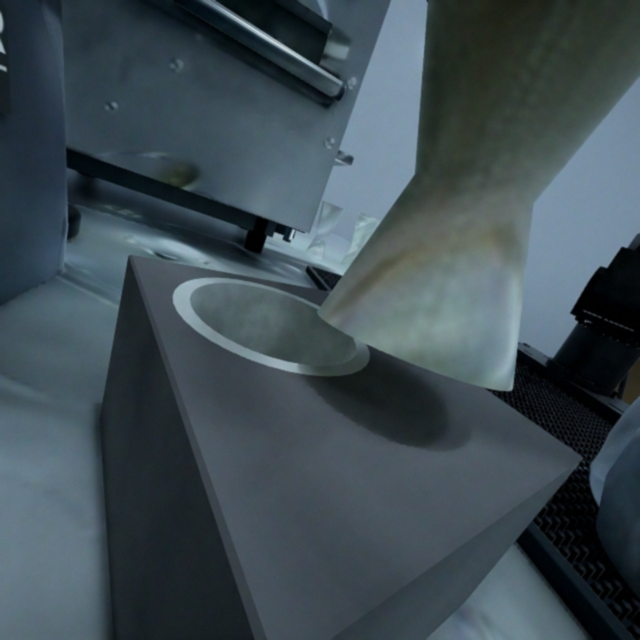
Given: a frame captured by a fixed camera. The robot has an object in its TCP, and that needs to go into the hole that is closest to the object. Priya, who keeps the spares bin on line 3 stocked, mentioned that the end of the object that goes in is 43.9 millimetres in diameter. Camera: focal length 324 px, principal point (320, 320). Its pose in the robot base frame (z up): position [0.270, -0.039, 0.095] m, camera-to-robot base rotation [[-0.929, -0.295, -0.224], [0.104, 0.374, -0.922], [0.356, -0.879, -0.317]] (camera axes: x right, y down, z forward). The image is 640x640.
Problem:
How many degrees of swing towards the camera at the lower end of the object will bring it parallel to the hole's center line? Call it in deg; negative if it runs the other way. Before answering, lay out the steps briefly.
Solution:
If it were straight, the object would be seen about 74° from end-on
It's seen about 83° from end-on
Its back end leans 83 - 74 = 9° farther from the camera, so its lower end points closer to the camera
So: -9

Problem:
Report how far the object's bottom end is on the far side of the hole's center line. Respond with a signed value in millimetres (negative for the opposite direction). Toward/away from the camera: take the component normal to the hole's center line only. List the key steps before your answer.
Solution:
Lower end at (408, 343), hole at (278, 318)
Gap along the axis ≈ 11.9 mm
Pushed straight in, it lands at (386, 386)
Its miss has a component of 19.5 px closer to the camera
Scale that way ≈ 1.48 px/mm
Offset = 19.5 / 1.48 = 13.2 mm
So: -13.2

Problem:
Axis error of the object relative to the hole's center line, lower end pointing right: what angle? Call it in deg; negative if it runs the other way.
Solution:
3

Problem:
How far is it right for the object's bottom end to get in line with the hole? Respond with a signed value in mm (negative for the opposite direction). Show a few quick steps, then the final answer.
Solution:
Lower end at (408, 343), hole at (278, 318)
Gap along the axis ≈ 11.9 mm
Pushed straight in, it lands at (386, 386)
Its miss has a component of 124.9 px right
Scale that way ≈ 3.83 px/mm
Offset = 124.9 / 3.83 = 32.6 mm
So: -32.6

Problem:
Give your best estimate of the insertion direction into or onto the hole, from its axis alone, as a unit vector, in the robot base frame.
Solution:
[0.00, 0.00, -1.00]

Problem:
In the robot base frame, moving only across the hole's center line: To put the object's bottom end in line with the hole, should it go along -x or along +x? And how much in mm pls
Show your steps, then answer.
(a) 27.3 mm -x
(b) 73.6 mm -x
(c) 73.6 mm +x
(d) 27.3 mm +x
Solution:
Move right ≈ -32.6 mm, along [-0.96, 0.30, 0.00]
Move farther from the camera ≈ 13.2 mm, along [-0.30, -0.96, 0.00]
x: -32.6 × -0.96 + 13.2 × -0.3 = 27.3 mm
So: d

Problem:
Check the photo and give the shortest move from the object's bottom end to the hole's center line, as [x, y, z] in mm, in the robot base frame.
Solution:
[27.3, -22.3, 0.0]

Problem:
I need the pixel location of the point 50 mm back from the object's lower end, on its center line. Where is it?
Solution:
(499, 118)

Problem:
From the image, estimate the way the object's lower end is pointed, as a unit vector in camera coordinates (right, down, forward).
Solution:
[-0.33, 0.93, 0.15]

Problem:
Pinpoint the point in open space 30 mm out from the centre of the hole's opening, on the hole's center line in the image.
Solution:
(315, 214)

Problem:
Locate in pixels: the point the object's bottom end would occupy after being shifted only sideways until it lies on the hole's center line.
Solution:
(292, 279)

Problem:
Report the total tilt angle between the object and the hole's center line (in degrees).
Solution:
10 deg
